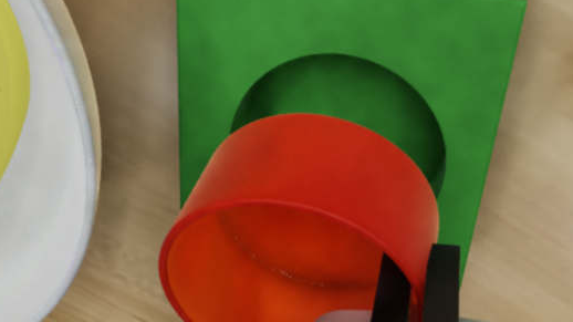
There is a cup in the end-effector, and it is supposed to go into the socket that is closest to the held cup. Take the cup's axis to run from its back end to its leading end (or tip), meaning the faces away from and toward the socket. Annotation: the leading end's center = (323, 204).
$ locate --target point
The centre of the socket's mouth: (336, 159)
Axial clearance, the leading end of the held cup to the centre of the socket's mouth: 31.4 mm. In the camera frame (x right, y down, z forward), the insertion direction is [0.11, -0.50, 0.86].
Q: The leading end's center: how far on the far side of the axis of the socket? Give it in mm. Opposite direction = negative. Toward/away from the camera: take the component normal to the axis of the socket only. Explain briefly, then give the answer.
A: Leading end at (323, 204), socket at (336, 159)
Gap along the axis ≈ 31.4 mm
Pushed straight in, it lands at (341, 152)
Its miss has a component of 8.3 px to the near side
Scale that way ≈ 2.94 px/mm
Offset = 8.3 / 2.94 = 2.8 mm
Answer: -2.8
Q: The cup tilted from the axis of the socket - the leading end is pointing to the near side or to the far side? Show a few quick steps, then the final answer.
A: If it were straight, the cup would be seen about 32° from end-on
It's seen about 45° from end-on
Its back end leans 45 - 32 = 13° to the far side, so its leading end points to the near side
Answer: Near side
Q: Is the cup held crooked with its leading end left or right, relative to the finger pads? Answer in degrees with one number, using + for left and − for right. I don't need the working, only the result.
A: -3
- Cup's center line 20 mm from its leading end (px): (304, 260)
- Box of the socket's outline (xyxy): [229, 54, 445, 250]
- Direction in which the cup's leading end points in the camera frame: [0.16, -0.67, 0.72]
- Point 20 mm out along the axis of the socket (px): (324, 191)
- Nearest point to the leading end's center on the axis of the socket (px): (317, 212)
